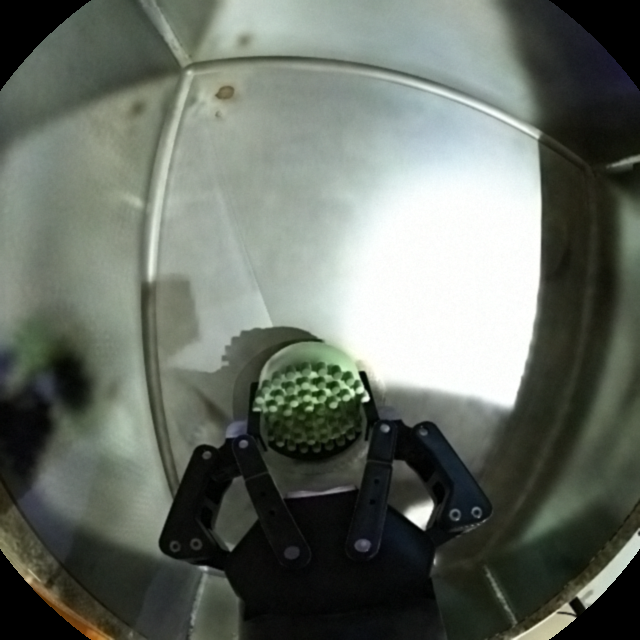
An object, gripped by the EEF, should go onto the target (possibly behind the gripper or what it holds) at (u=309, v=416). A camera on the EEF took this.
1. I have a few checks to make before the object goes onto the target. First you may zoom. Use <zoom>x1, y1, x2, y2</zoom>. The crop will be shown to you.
<zoom>80, 170, 450, 540</zoom>
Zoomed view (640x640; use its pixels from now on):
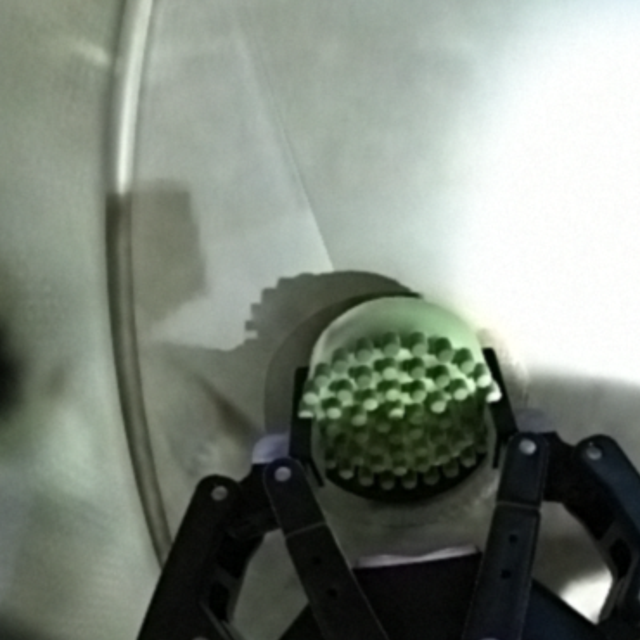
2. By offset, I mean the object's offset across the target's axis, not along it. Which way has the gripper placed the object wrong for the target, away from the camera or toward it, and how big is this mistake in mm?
Toward the camera, 33 mm.
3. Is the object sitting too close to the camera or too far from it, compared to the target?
Too close
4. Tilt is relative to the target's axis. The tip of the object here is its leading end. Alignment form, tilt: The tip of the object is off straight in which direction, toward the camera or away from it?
The tip is off straight by 14° toward the camera.
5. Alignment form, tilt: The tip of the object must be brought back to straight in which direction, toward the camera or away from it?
The tip must be brought back 14° away from the camera.
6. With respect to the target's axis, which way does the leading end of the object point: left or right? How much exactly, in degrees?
Left, 2°
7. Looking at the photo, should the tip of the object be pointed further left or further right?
It should be pointed further right.
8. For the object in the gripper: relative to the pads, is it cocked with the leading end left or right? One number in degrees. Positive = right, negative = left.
1
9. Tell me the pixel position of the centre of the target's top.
[396, 426]
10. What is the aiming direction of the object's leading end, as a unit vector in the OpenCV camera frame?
[-0.07, -0.41, 0.91]
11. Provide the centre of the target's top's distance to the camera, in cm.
19.8 cm
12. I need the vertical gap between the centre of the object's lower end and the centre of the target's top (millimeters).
11 mm
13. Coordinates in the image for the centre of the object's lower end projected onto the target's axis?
[396, 441]
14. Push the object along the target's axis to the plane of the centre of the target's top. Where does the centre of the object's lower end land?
[396, 354]
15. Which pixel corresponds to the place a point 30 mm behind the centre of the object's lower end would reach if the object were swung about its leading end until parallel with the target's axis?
[397, 403]
